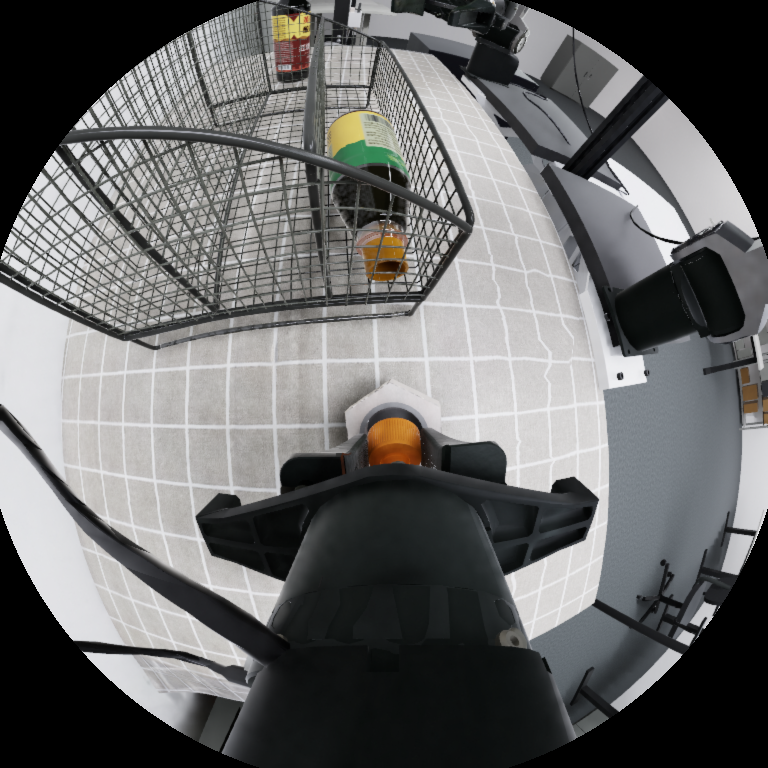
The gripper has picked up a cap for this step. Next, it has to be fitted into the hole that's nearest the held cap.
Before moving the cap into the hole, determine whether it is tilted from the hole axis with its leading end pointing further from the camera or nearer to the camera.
nearer
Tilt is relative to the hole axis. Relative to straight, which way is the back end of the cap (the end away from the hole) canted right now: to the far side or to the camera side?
Far side
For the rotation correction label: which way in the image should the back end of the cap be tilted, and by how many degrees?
Left, 12°
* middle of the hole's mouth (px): (393, 436)
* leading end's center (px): (393, 437)
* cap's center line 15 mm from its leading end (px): (395, 455)
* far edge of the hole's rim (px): (387, 462)
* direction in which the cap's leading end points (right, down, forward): [-0.02, -0.53, 0.85]
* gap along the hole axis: 7.2 mm
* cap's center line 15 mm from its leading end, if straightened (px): (391, 446)
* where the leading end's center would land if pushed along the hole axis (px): (394, 433)
